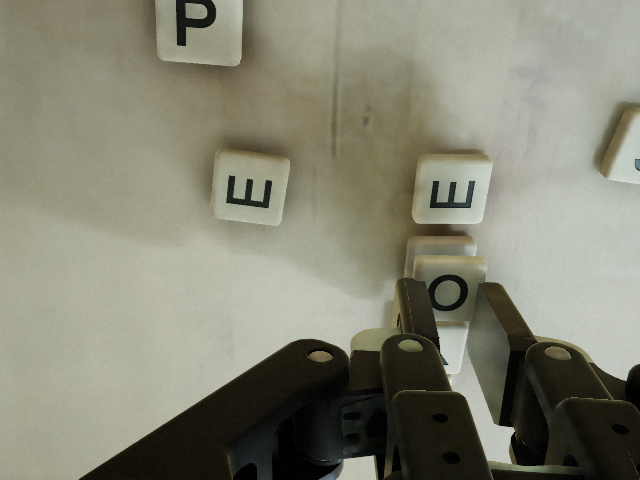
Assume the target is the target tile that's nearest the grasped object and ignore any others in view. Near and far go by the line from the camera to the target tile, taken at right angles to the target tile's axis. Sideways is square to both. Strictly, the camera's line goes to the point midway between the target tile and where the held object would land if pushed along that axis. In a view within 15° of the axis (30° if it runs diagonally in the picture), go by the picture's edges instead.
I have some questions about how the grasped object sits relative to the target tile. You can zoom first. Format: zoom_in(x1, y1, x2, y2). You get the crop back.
zoom_in(380, 210, 500, 330)
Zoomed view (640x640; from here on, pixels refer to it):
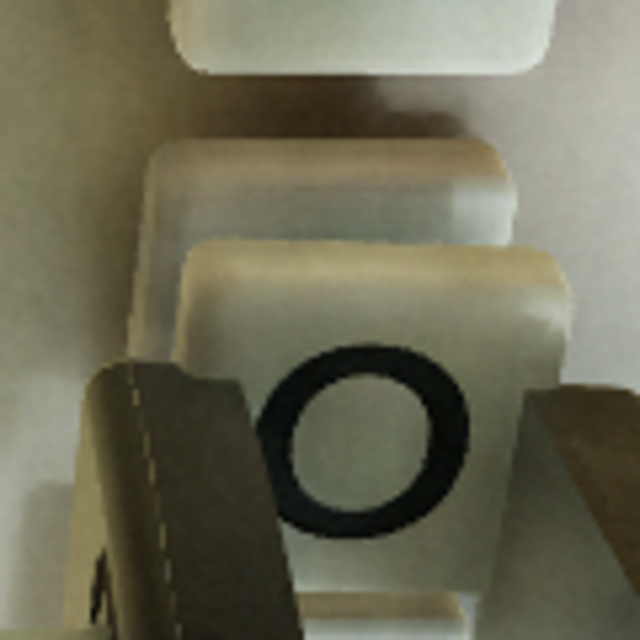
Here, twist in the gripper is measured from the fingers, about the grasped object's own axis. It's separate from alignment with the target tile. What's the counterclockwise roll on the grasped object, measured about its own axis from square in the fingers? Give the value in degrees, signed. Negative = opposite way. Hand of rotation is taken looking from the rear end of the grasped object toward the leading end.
1
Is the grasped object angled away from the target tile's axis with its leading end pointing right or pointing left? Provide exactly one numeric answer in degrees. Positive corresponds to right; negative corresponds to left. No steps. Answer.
1
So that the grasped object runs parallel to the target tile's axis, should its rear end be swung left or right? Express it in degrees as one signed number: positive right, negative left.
1
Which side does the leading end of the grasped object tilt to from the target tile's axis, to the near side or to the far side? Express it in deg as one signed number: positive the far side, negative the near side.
3
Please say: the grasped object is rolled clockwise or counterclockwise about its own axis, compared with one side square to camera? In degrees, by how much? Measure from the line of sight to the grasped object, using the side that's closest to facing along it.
Clockwise, 22 degrees
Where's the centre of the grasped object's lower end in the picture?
[350, 399]
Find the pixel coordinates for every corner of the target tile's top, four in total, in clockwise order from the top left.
[162, 179], [527, 178], [473, 477], [127, 479]
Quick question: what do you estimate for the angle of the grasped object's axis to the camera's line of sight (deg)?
34 degrees
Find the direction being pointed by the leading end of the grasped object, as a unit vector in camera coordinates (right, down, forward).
[0.00, -0.47, 0.88]
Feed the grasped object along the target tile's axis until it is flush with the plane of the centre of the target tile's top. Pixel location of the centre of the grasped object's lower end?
[324, 332]
